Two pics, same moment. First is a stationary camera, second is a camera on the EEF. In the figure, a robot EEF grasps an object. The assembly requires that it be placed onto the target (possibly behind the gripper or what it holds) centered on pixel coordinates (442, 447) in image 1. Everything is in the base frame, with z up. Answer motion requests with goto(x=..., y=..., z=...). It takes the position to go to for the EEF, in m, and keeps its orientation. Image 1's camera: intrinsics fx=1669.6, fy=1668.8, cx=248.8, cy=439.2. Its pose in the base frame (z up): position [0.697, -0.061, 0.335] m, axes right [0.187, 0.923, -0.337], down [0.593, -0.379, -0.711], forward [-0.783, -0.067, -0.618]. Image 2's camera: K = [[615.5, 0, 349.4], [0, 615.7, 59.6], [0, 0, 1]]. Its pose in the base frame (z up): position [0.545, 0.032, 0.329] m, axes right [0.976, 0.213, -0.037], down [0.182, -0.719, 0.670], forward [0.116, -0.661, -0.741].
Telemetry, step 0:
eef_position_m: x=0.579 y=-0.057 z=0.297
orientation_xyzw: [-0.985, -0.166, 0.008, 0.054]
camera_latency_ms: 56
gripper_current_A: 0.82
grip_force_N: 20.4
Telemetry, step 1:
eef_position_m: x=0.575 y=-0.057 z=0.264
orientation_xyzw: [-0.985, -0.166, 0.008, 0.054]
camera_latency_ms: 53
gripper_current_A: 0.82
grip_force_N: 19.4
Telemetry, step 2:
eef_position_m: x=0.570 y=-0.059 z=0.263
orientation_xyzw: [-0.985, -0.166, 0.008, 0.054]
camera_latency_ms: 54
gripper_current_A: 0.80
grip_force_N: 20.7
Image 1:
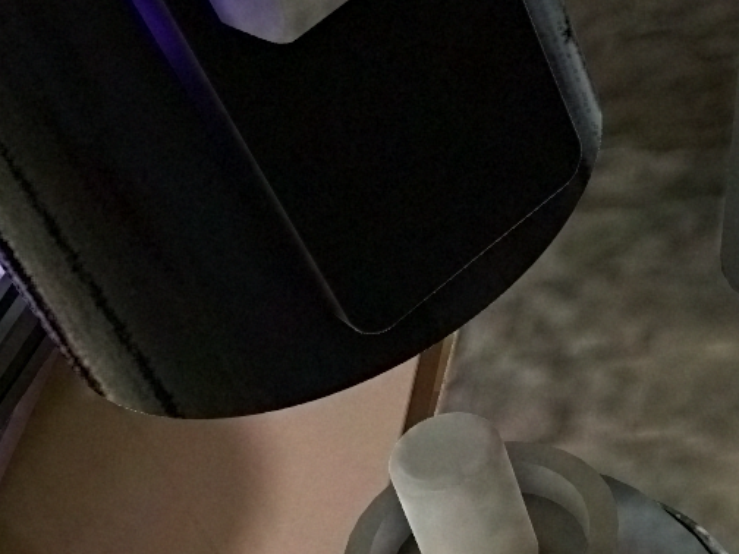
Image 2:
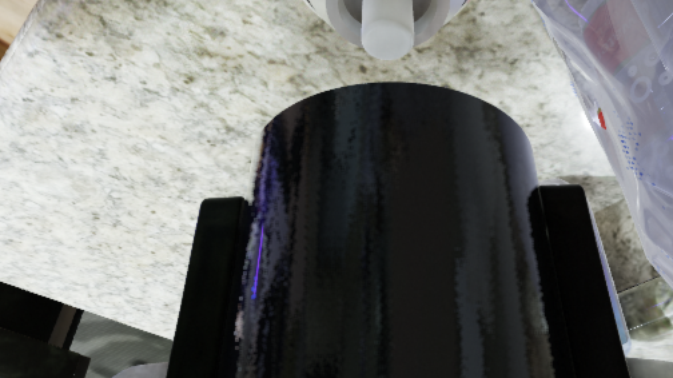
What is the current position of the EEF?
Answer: x=0.570 y=-0.059 z=0.263
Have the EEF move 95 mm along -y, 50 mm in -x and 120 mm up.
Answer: goto(x=0.520, y=-0.154, z=0.383)
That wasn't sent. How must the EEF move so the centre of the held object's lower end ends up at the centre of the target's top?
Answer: goto(x=0.569, y=-0.056, z=0.230)
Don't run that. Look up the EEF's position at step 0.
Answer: x=0.579 y=-0.057 z=0.297
